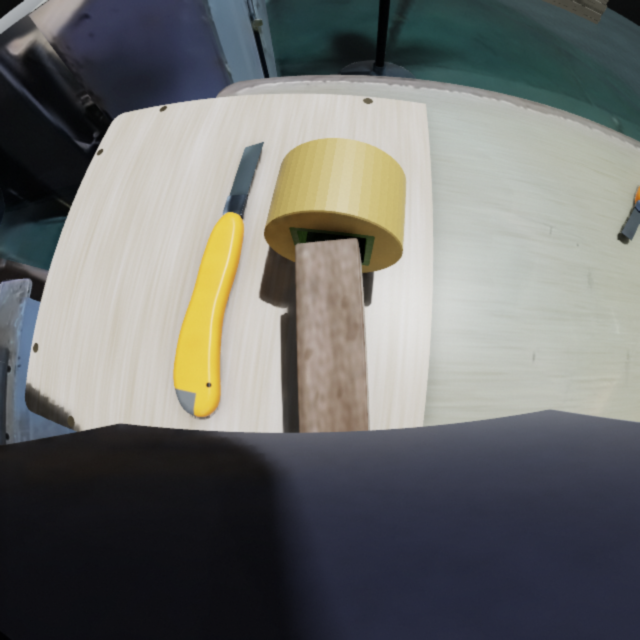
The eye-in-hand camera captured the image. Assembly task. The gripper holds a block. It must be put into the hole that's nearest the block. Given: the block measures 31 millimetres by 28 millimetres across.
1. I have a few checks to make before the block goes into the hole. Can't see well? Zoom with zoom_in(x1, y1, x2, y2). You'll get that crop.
zoom_in(190, 200, 490, 500)
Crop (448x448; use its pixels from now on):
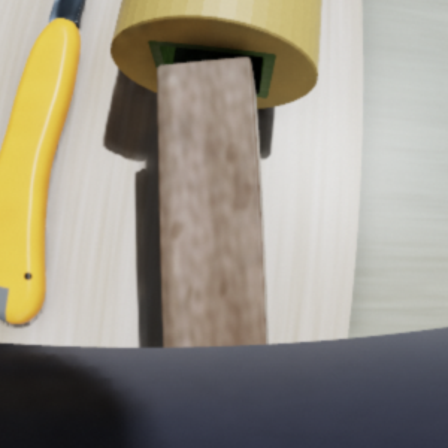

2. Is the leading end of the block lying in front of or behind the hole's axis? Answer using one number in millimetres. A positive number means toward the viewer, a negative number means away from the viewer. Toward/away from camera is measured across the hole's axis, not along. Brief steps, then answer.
Leading end at (209, 76), hole at (212, 71)
Gap along the axis ≈ 5.7 mm
Pushed straight in, it lands at (211, 61)
Its miss has a component of 9.4 px toward the viewer
Scale that way ≈ 1.16 px/mm
Offset = 9.4 / 1.16 = 8.1 mm
So: +8.1

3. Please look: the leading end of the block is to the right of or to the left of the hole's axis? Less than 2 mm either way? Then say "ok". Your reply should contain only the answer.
ok

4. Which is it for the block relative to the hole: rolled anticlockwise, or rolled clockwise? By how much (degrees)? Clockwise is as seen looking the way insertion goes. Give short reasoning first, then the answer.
Across its leading end, its midline runs from (165, 80) to (253, 72)
Matched to the hole, that would run from (164, 78) to (253, 74)
So it's rolled about 6° anticlockwise
So: anticlockwise, 6 degrees

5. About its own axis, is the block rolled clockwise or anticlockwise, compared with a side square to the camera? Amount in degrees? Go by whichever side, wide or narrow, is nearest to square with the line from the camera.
anticlockwise, 7 degrees

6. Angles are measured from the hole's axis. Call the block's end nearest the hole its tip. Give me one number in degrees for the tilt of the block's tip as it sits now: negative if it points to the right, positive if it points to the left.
+10°

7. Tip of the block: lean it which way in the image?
Right

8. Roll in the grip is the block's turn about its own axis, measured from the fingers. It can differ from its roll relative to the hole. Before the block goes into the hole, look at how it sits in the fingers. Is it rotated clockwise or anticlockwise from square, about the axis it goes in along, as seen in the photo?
It's rotated anticlockwise from square.

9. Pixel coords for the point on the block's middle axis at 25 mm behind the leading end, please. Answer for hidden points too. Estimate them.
(212, 144)

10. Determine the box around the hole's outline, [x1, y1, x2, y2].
[159, 45, 264, 94]

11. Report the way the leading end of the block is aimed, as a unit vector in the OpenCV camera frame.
[-0.03, -0.98, 0.19]

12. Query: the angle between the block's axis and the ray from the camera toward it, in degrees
67 degrees

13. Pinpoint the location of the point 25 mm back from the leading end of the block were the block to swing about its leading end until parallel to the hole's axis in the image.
(198, 143)

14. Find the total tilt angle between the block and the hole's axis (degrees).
10 degrees
